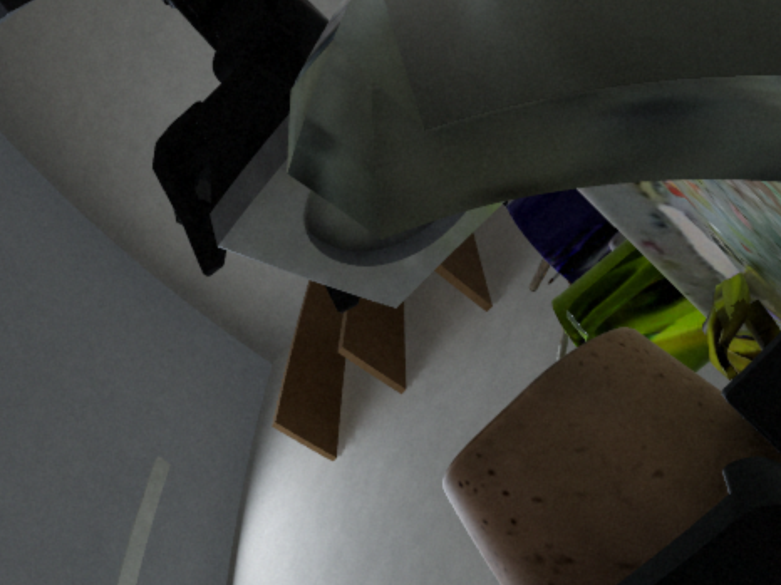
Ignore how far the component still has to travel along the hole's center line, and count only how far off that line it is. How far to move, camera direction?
18.0 mm away from the camera.
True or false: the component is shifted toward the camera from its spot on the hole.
True
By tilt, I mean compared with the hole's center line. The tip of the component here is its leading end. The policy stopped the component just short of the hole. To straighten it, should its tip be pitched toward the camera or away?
Its tip should be pitched away from the camera.
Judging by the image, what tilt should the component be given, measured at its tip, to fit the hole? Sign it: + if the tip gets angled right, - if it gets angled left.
6°
